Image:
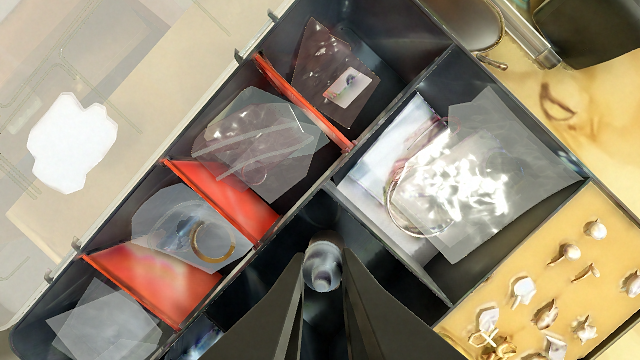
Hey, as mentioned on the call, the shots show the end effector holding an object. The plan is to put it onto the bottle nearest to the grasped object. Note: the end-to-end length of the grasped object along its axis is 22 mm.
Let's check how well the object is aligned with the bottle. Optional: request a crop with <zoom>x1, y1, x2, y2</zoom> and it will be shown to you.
<zoom>280, 190, 400, 310</zoom>
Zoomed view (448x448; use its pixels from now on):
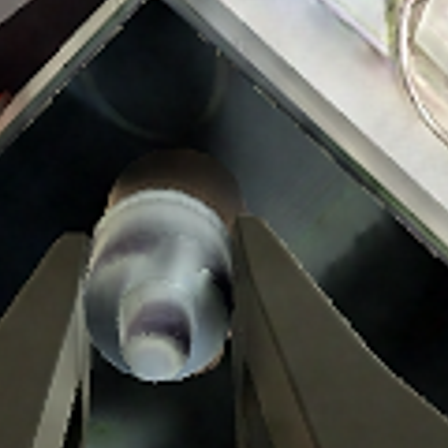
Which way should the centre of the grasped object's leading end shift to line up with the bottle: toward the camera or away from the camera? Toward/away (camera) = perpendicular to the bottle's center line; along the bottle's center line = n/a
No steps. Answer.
away
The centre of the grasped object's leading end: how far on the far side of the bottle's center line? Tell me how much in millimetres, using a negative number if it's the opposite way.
-9
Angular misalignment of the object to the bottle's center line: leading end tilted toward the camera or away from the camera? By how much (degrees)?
0 degrees
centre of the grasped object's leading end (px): (162, 260)
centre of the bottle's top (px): (176, 328)
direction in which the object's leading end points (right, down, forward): [0.04, -0.09, 1.00]
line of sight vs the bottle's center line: 26 degrees
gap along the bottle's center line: 3 mm
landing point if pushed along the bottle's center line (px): (163, 251)
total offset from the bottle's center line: 9 mm
